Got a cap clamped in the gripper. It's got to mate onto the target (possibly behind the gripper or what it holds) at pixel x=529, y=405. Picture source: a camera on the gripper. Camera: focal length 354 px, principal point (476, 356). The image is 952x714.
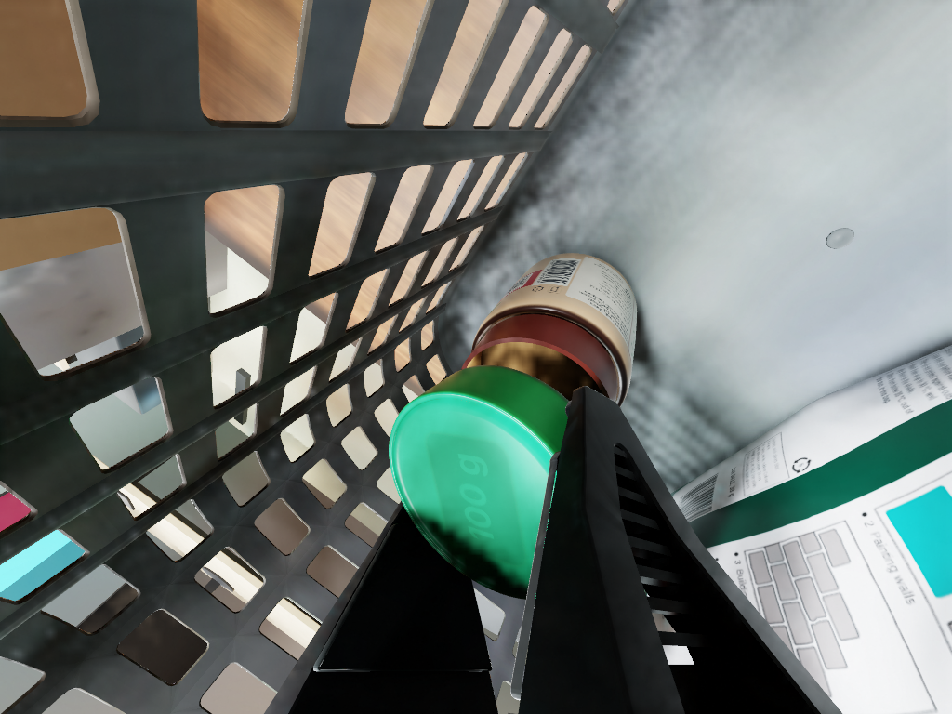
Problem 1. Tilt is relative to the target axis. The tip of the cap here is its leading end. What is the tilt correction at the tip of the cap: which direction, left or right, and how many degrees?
Left, 11.9°
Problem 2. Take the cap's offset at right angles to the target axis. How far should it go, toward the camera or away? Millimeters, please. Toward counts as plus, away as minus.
+3 mm
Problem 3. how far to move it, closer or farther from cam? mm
closer, 3 mm
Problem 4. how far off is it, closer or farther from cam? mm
farther, 3 mm
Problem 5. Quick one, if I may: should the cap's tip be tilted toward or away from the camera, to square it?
Toward
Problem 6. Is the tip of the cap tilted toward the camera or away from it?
away
